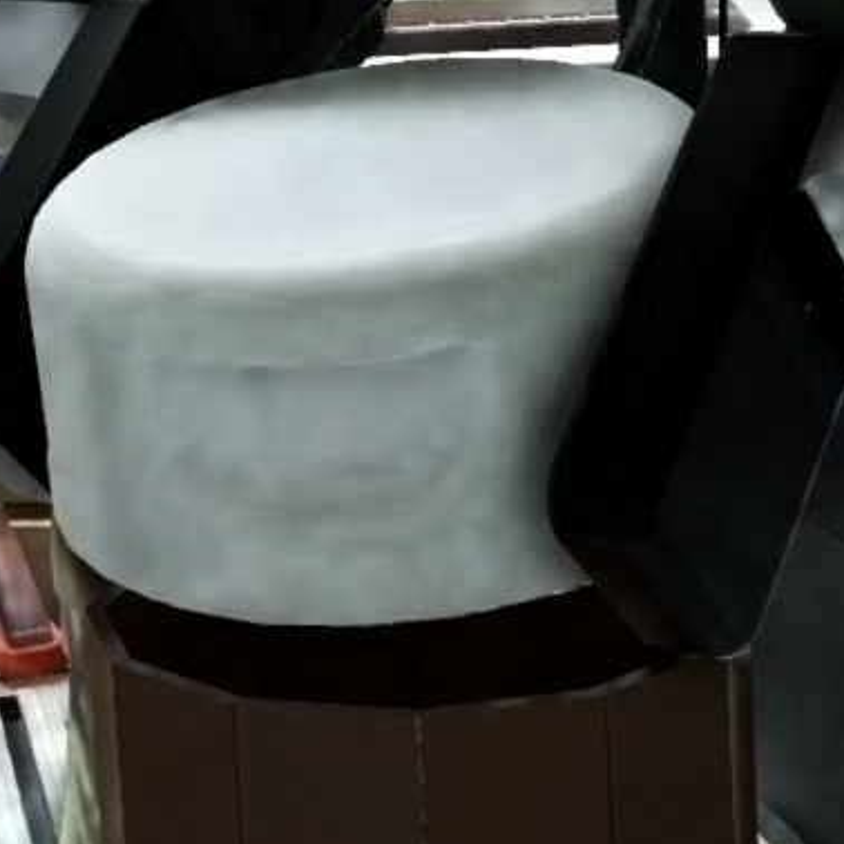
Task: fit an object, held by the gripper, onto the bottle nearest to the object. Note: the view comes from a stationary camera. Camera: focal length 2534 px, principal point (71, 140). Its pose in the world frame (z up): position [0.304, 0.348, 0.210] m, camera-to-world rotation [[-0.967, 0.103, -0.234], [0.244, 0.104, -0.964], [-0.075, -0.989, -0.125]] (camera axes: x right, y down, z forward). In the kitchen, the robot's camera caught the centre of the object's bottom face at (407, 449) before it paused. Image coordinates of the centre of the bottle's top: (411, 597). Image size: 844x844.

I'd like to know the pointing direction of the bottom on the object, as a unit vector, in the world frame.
[-0.14, -0.14, -0.98]
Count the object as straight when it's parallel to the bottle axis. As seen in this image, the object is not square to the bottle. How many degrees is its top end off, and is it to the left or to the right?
5 degrees, to the left
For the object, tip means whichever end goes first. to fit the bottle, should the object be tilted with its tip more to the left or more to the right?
left
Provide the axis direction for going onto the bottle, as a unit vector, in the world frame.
[0.00, 0.00, -1.00]
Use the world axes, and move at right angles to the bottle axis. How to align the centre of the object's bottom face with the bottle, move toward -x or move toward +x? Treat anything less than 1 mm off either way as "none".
+x
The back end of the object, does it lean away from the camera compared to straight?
No
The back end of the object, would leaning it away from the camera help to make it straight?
Yes
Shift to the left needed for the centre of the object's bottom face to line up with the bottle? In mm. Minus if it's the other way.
0
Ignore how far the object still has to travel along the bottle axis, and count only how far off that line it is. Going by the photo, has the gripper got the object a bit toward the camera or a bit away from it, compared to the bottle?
A bit away from the camera, 8 mm.
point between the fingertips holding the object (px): (265, 558)
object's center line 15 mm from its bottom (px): (379, 266)
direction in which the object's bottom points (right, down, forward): [0.18, 0.94, 0.29]
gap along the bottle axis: 9 mm
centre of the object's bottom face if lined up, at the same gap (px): (404, 478)
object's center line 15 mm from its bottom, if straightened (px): (395, 254)
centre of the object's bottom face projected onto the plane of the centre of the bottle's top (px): (414, 563)
